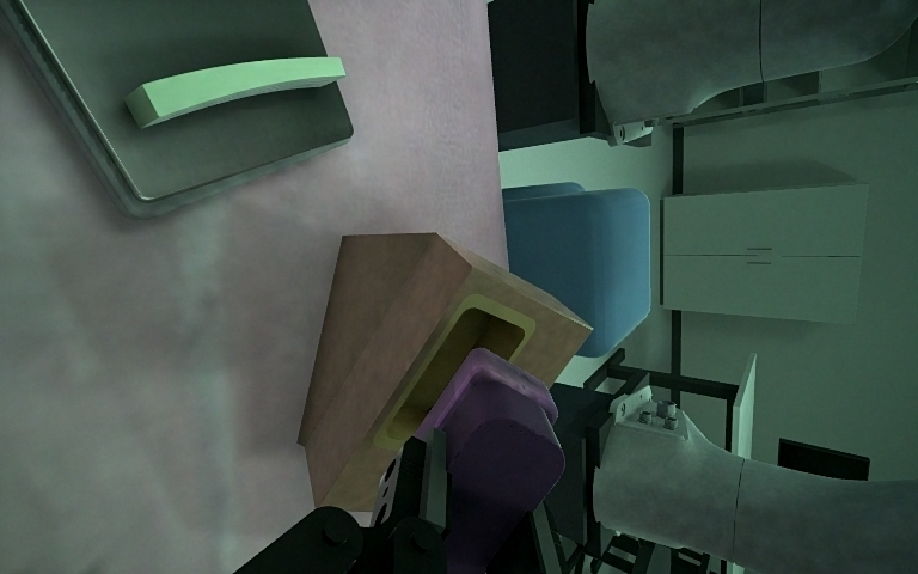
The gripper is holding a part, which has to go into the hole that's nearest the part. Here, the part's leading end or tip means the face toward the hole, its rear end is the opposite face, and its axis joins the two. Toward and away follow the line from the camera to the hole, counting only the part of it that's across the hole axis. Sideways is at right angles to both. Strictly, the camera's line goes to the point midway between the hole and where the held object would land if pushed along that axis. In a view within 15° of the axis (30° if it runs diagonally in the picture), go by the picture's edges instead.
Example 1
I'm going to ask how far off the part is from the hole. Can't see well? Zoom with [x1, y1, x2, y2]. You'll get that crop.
[200, 174, 600, 574]
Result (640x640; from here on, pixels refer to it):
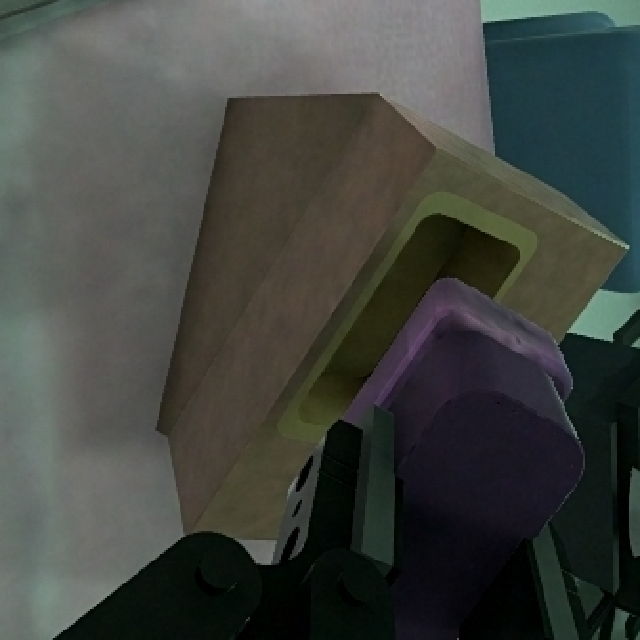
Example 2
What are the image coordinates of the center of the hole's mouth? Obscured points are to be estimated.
(411, 333)
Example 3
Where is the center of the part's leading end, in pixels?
(425, 412)
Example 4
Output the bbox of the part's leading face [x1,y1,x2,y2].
[295, 267, 560, 541]
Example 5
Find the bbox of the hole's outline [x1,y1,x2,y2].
[290, 207, 526, 438]
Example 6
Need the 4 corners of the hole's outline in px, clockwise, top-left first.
(429, 207), (526, 250), (395, 438), (290, 420)
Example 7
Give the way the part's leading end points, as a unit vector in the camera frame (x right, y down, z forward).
[-0.05, -0.25, 0.97]
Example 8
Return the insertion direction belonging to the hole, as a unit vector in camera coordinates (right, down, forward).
[-0.41, -0.45, 0.79]
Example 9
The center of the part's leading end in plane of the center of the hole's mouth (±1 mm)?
No
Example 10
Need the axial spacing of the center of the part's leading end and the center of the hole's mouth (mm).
25 mm
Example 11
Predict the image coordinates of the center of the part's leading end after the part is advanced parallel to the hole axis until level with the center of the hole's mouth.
(383, 342)
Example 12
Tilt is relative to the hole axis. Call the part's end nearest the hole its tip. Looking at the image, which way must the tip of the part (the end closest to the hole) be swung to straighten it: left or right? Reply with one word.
left
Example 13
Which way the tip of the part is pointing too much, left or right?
It points too much to the right.
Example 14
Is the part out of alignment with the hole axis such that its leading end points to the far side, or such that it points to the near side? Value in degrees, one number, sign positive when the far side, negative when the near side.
22.8
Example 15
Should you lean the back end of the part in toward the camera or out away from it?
away
